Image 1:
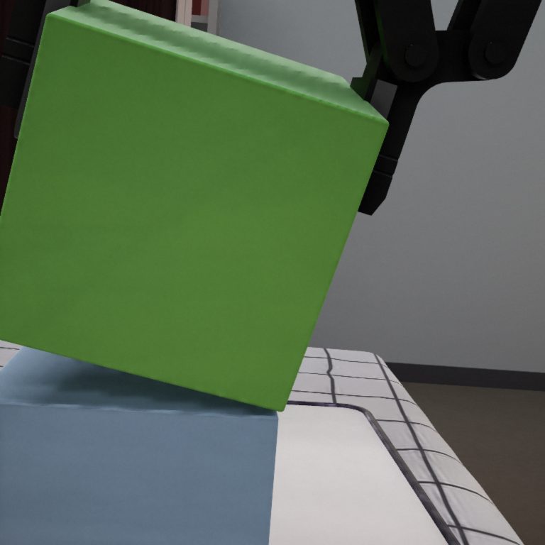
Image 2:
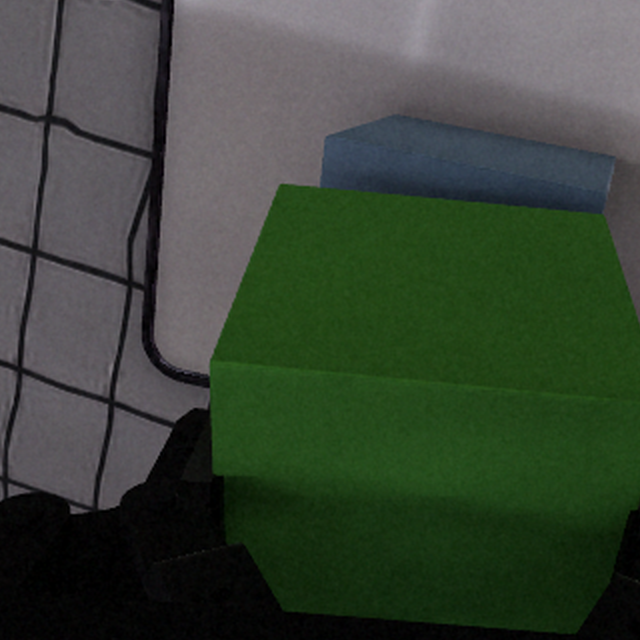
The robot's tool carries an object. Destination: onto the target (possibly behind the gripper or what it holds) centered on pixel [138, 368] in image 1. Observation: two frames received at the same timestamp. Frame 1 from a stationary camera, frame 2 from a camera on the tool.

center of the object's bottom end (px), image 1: [144, 315]
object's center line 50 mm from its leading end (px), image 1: [198, 134]
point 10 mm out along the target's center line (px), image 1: [140, 331]
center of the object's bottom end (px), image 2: [428, 332]
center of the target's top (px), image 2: [439, 301]
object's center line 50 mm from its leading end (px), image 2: [422, 470]
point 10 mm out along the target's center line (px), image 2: [430, 312]
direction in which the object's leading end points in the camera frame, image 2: [0.02, -0.52, 0.85]
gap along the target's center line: 15 mm
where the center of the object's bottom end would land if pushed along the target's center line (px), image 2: [440, 315]
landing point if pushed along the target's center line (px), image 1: [141, 371]
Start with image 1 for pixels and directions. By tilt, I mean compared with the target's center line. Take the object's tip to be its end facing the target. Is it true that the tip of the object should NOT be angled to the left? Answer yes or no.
yes
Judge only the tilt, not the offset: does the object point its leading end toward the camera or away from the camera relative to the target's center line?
away
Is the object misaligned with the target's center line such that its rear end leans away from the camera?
no
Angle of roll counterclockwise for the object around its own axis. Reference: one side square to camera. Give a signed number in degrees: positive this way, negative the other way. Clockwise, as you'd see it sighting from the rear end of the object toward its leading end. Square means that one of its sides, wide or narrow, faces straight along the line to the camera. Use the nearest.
2
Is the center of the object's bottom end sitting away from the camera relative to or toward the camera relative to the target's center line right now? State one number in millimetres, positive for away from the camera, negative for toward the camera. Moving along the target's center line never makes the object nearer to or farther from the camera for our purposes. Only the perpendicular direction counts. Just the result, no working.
-3
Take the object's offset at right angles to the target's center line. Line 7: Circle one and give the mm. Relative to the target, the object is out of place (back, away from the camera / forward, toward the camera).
Forward, toward the camera, 3 mm
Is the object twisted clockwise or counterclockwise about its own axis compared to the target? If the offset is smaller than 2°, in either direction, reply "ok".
counterclockwise
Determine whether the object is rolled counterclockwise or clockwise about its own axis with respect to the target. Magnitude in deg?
counterclockwise, 3°
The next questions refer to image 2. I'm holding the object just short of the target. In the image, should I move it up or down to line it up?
up
